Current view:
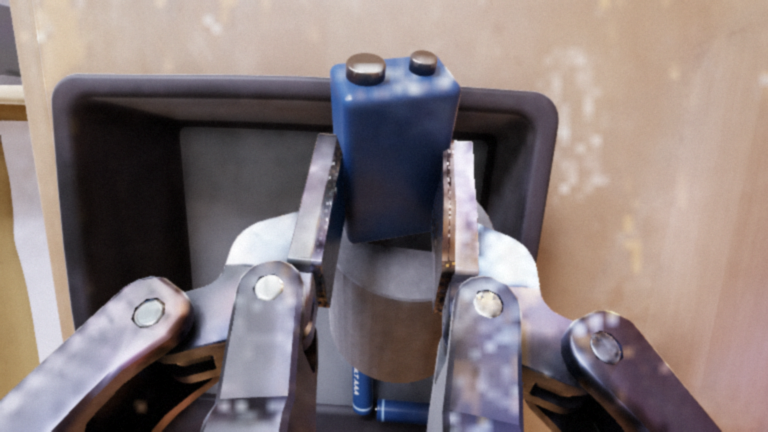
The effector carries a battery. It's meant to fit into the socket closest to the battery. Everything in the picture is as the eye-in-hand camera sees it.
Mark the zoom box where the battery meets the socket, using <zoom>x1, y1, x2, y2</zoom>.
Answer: <zoom>240, 10, 580, 350</zoom>
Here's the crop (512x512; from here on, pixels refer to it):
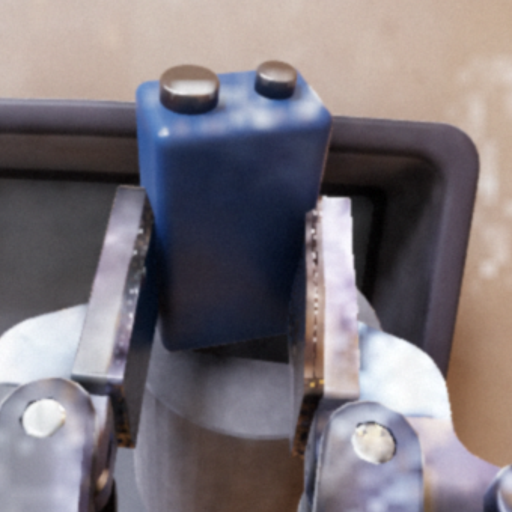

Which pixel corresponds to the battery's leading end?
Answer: (217, 316)

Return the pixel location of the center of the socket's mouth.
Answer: (255, 326)

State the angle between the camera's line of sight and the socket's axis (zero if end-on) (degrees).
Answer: 43 degrees

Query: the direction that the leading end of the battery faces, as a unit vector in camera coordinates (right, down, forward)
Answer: [-0.04, 0.69, 0.73]

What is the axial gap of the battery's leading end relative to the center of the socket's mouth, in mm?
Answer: 5 mm

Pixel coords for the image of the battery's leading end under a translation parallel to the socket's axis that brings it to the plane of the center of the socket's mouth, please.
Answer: (216, 332)

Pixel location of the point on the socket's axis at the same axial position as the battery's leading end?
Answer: (258, 310)

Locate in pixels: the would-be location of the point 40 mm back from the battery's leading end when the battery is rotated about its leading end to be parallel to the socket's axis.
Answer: (232, 131)

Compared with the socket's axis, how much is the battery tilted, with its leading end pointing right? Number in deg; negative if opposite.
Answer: 1

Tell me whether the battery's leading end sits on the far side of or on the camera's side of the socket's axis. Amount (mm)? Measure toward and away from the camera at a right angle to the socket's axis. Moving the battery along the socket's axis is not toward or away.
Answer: camera's side, 3 mm

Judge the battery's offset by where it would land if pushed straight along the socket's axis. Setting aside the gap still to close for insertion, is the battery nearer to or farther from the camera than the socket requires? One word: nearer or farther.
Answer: nearer

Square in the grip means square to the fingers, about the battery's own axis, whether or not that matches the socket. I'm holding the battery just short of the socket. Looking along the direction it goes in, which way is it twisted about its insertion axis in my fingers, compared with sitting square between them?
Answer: Counterclockwise

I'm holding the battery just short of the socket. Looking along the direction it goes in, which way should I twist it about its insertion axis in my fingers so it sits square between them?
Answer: Clockwise

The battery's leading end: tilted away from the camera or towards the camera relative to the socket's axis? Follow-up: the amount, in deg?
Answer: away, 1 degree

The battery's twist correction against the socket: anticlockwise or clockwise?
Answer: The twist correction is clockwise.

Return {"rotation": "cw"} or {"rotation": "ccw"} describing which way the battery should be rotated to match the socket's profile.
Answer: {"rotation": "cw"}
